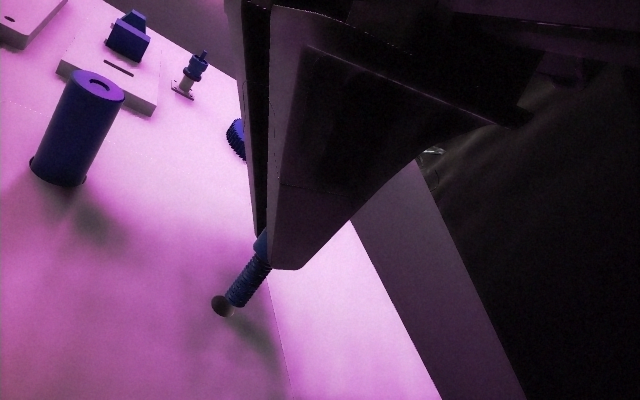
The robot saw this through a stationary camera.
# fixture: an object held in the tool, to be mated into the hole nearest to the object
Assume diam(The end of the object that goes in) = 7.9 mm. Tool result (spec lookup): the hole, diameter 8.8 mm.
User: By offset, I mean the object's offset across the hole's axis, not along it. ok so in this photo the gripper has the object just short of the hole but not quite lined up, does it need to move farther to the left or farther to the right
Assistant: farther to the left

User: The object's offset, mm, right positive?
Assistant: 1.7 mm

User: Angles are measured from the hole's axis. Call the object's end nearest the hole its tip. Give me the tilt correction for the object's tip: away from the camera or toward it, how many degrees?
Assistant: Away from the camera, 13°
